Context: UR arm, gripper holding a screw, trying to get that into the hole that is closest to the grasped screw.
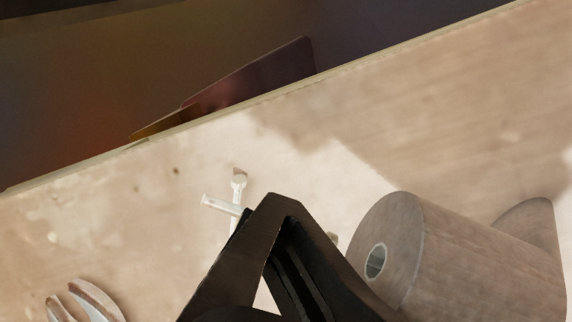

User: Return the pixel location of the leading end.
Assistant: [333, 244]

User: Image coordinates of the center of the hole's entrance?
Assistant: [375, 261]

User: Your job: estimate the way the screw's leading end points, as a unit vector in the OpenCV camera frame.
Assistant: [0.91, 0.35, 0.25]

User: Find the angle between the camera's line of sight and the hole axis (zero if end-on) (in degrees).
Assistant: 63°

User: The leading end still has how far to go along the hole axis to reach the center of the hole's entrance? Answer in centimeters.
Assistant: 1.15 cm

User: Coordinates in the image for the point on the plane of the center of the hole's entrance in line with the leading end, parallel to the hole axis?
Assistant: [367, 257]

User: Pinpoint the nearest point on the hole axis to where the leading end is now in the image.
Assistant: [340, 248]

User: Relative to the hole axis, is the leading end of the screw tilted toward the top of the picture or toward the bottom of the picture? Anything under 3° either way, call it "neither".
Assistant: neither

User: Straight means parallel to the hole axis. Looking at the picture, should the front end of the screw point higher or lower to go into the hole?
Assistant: lower

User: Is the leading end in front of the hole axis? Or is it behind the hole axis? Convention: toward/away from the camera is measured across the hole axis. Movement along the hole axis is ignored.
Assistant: behind

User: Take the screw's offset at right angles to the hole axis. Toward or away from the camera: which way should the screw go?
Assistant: Toward the camera

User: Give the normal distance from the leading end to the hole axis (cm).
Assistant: 0.57 cm
